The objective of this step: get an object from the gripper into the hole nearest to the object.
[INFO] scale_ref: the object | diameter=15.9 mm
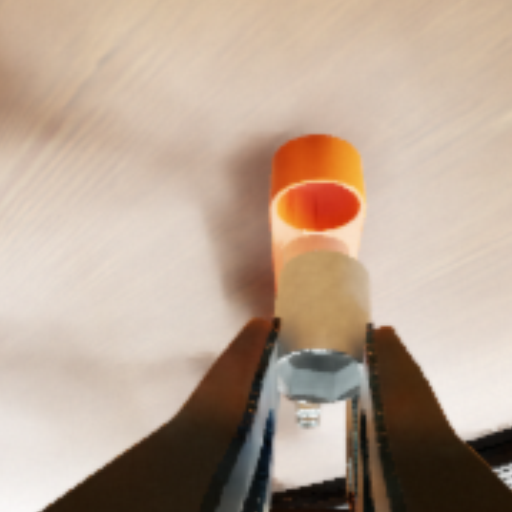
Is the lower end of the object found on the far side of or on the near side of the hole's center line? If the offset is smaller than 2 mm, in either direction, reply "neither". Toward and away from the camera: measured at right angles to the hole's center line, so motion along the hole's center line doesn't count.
Near side
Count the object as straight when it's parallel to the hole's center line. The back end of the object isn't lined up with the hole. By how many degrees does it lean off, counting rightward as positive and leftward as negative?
-3°
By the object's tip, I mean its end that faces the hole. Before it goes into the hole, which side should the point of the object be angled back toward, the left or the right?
It should be angled back toward the left.
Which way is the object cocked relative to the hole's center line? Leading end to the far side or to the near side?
Far side
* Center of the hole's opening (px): [318, 208]
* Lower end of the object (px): [324, 280]
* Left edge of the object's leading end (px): [278, 279]
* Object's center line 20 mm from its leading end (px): [320, 375]
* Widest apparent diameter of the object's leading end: 92 px
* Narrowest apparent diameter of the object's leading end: 62 px
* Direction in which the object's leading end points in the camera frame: [0.02, -0.61, 0.79]
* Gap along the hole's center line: 17.9 mm
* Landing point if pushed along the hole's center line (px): [321, 197]
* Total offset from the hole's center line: 3.5 mm
